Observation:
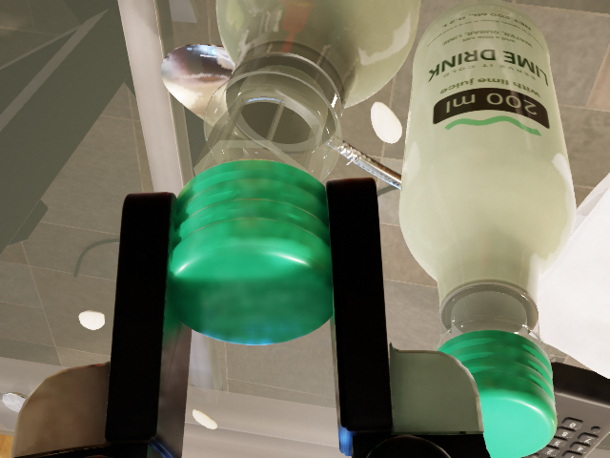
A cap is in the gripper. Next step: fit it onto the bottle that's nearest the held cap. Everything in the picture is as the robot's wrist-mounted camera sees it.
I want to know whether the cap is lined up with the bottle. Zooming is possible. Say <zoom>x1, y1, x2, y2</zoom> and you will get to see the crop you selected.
<zoom>90, 50, 380, 340</zoom>
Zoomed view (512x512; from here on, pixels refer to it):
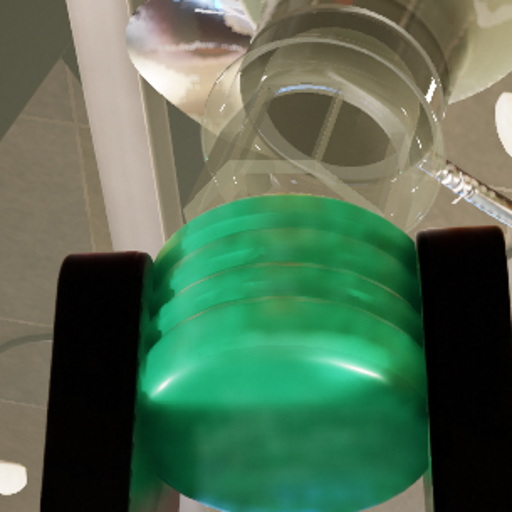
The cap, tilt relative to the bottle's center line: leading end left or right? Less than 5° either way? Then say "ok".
Left
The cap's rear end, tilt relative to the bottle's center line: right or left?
Right
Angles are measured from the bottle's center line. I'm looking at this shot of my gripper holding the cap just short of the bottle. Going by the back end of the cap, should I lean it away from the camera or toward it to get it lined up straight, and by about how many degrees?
Toward the camera, 4°
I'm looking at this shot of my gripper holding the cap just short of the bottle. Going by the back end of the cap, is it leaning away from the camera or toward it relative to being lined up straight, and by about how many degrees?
Away from the camera, 4°
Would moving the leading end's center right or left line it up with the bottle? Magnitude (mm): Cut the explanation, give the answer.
Left, 2 mm
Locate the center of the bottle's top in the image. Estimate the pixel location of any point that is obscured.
(288, 245)
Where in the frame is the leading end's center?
(294, 292)
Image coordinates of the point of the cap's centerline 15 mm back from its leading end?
(288, 428)
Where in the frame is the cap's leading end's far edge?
(261, 377)
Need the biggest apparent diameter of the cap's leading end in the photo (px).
288 px
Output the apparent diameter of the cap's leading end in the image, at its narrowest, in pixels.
194 px
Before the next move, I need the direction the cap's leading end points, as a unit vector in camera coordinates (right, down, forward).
[-0.02, -0.76, 0.65]
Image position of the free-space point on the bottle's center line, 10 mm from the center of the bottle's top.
(263, 315)
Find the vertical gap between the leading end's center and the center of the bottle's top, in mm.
6 mm
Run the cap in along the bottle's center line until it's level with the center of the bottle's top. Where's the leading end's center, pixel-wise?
(309, 248)
